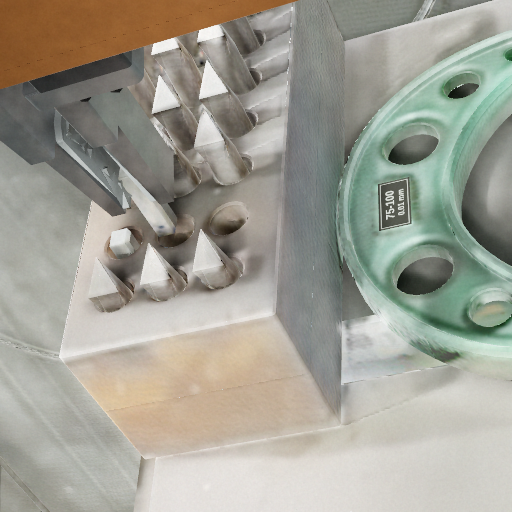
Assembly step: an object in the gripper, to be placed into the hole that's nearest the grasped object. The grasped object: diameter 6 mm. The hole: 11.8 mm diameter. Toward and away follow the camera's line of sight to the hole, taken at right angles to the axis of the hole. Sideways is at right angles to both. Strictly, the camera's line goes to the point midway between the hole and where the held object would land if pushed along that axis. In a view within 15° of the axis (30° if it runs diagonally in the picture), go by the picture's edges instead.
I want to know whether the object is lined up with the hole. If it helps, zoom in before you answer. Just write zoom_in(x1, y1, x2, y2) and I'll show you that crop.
zoom_in(120, 170, 220, 270)
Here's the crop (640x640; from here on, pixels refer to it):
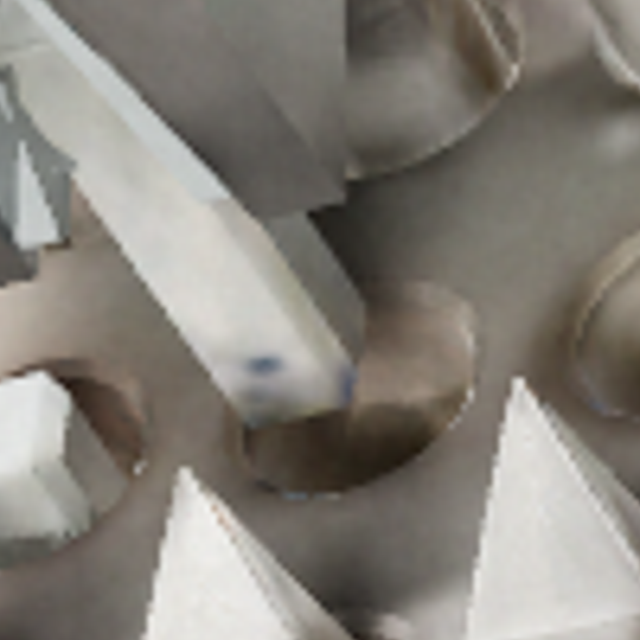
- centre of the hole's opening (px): (352, 388)
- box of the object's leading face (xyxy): [249, 303, 378, 429]
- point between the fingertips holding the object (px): (136, 86)
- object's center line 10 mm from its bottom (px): (221, 230)
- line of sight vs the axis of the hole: 50 deg
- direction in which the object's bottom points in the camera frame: [0.37, 0.60, 0.71]
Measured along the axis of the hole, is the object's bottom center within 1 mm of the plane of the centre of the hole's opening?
yes
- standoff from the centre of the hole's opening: 0 mm
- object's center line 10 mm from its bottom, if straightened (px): (223, 222)
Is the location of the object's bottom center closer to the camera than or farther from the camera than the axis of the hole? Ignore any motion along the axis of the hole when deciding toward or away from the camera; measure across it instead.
farther
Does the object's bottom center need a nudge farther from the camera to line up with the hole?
no
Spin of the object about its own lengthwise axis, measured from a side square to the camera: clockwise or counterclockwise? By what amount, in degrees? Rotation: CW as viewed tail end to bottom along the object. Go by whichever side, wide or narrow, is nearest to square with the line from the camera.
30 deg clockwise
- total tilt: 3 deg
